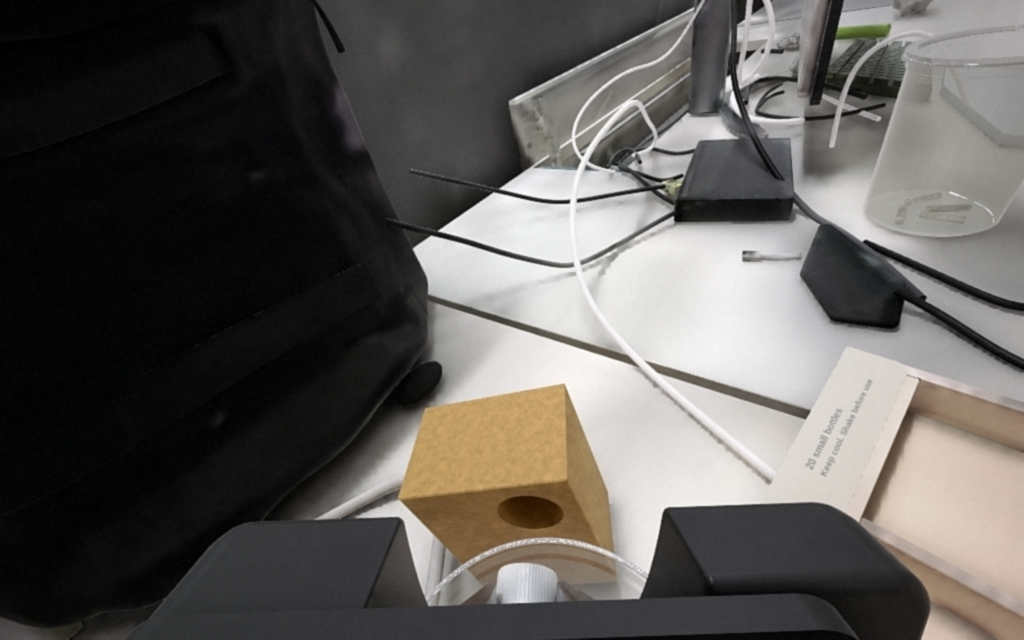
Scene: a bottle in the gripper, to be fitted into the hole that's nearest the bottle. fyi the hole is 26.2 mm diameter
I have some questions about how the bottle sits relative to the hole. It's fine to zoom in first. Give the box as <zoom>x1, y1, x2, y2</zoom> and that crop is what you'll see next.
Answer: <zoom>440, 470, 610, 640</zoom>
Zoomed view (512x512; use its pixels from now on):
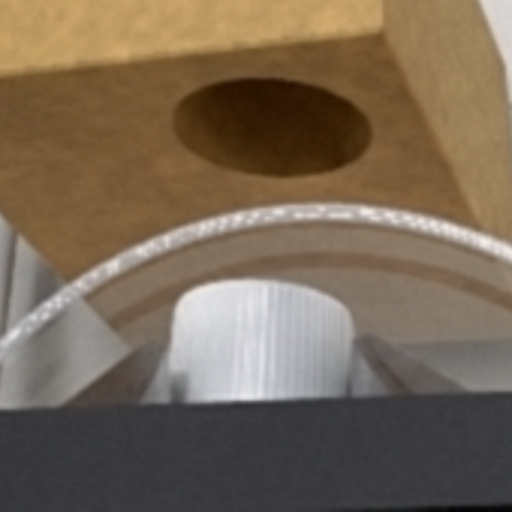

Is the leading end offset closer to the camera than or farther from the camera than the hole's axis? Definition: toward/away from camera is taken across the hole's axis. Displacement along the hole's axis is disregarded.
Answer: farther

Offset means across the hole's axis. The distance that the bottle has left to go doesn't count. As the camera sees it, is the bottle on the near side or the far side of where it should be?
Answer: the far side
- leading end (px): (263, 312)
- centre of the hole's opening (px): (271, 130)
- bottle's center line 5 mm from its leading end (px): (261, 360)
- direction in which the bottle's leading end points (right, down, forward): [0.07, -0.63, 0.77]

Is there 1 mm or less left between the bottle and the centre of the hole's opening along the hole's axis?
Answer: no
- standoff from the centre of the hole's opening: 20.9 mm
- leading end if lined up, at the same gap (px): (263, 306)
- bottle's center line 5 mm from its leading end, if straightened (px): (261, 360)
